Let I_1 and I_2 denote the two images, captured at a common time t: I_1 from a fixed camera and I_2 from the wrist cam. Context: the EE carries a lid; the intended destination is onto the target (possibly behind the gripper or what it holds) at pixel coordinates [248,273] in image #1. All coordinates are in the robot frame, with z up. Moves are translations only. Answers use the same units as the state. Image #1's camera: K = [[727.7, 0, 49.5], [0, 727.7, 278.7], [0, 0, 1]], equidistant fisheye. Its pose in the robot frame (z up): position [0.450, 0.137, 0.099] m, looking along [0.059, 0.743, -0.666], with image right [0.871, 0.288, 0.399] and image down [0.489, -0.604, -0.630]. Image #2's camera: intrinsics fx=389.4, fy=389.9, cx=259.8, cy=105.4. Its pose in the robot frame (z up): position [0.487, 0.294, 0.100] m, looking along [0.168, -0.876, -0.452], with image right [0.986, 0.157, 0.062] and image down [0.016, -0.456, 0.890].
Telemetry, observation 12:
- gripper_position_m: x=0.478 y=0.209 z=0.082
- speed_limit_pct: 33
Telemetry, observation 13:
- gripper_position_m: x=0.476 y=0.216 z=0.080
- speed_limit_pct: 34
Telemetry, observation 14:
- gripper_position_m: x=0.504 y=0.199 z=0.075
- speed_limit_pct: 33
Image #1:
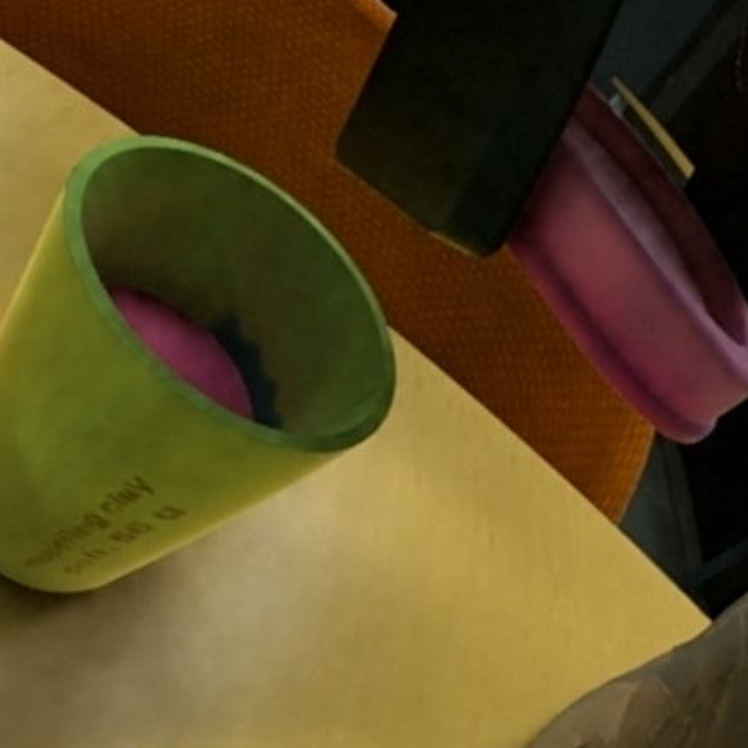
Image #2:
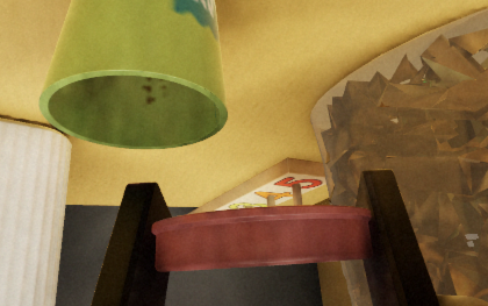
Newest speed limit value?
33%
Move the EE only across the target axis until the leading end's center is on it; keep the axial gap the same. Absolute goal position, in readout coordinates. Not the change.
x=0.474 y=0.197 z=0.075
